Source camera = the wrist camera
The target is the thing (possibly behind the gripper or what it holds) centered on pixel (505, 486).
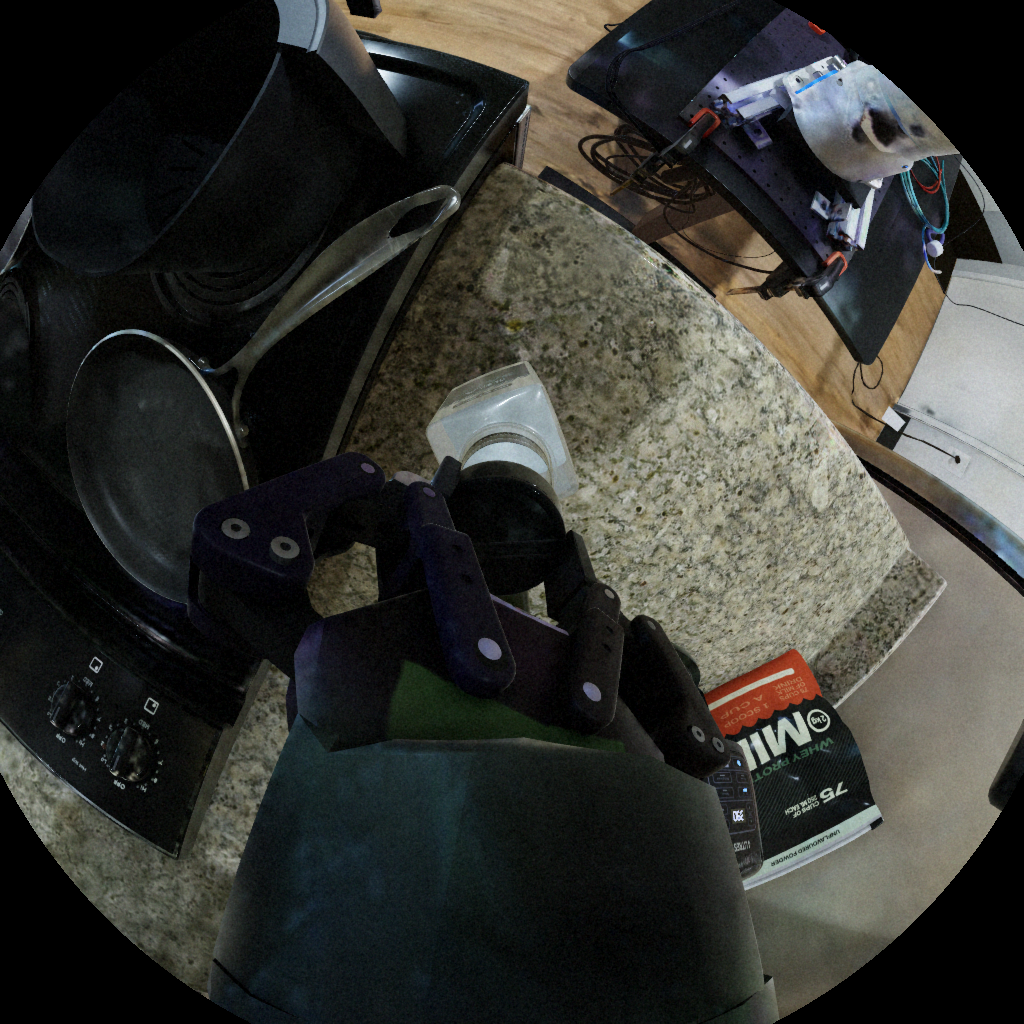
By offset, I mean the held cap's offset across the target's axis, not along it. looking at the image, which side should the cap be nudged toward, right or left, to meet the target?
right
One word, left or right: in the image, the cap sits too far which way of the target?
left
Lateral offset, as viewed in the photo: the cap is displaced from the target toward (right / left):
Left
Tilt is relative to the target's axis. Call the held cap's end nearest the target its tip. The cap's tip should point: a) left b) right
a
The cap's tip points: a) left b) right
b
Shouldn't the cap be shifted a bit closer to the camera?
Yes
